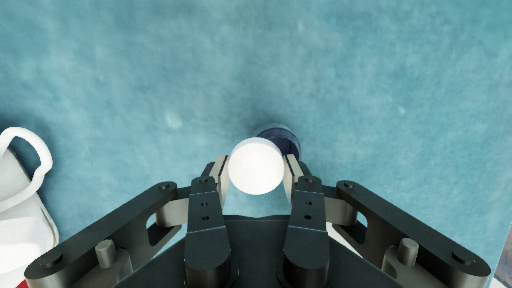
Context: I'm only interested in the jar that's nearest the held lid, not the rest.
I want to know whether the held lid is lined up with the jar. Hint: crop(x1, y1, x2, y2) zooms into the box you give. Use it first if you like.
crop(160, 70, 340, 250)
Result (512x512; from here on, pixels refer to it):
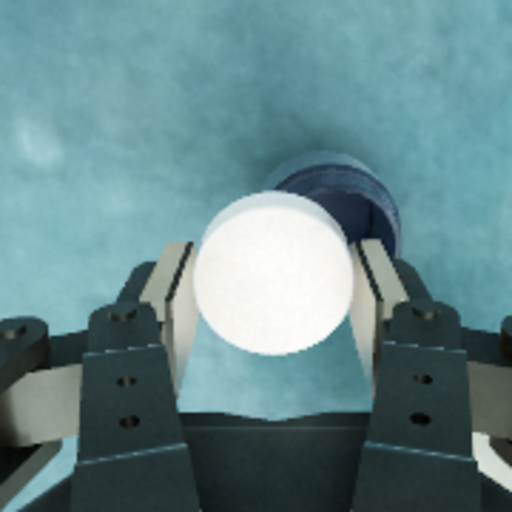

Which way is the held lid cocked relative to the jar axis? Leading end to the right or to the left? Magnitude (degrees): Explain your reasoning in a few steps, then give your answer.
Leading end at (273, 264)
10 mm back along its center line: (273, 280)
If it were straight, that would be at (276, 279)
The difference has a component of 3.0 px to the left
At about 4.02 px/mm, that's 3.0 / 4.02 = 0.7 mm
Its back end leans asin(0.7 / 10) = 4° that way, so its leading end points to the right
So: 4° right

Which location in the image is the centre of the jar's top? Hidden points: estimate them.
(335, 249)

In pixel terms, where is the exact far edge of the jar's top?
(354, 307)

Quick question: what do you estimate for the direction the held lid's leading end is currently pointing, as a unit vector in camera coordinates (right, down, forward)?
[0.00, -0.31, 0.95]

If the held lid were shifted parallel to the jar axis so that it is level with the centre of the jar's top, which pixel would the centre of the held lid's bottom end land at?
(273, 261)
